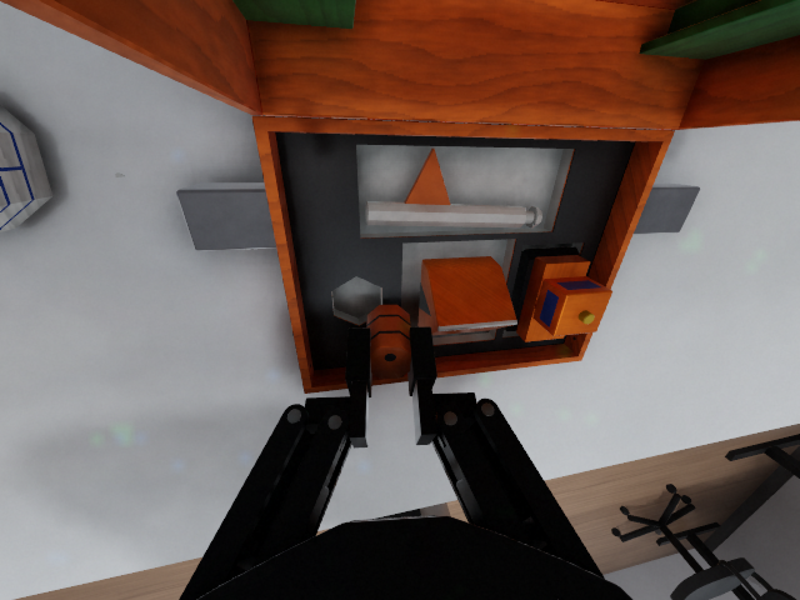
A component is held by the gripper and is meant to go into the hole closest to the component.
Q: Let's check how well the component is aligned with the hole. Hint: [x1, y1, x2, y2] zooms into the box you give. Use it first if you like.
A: [300, 250, 480, 430]
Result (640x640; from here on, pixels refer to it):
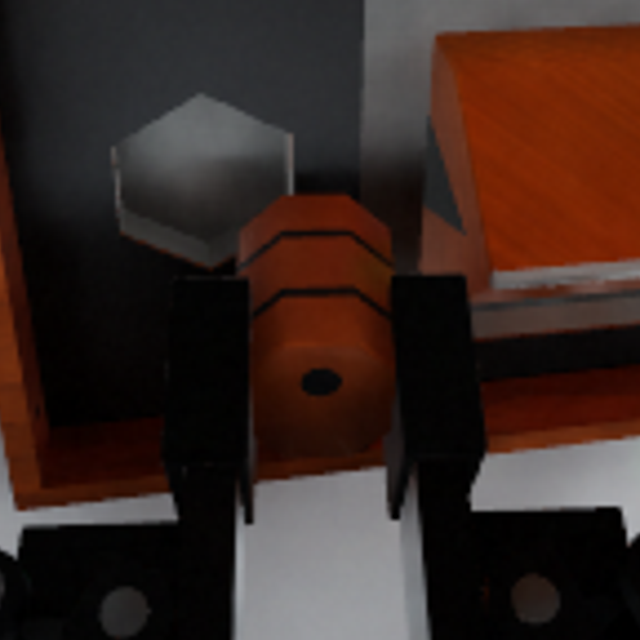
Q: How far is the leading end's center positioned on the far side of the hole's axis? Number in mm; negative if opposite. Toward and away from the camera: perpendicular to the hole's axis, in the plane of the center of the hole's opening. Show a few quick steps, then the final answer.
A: Leading end at (313, 249), hole at (206, 187)
Gap along the axis ≈ 4.1 mm
Pushed straight in, it lands at (308, 228)
Its miss has a component of 60.6 px farther from the camera
Scale that way ≈ 8.28 px/mm
Offset = 60.6 / 8.28 = 7.3 mm
Final answer: 7.3
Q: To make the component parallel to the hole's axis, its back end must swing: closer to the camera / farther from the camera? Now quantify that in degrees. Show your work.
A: If it were straight, the component would be seen about 33° from end-on
It's seen about 40° from end-on
Its back end leans 40 - 33 = 7° farther from the camera, so its leading end points closer to the camera
Final answer: 7° closer
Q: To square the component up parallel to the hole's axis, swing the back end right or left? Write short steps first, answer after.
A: Leading end at (313, 249)
20 mm back along its center line: (320, 397)
If it were straight, that would be at (347, 372)
The difference has a component of 31.2 px left
At about 11.55 px/mm, that's 31.2 / 11.55 = 2.7 mm
Its back end leans asin(2.7 / 20) = 8° that way, so its leading end points right
Final answer: right
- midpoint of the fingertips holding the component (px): (316, 297)
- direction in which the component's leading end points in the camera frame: [-0.06, -0.59, 0.80]
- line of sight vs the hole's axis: 29°
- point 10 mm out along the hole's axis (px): (212, 238)
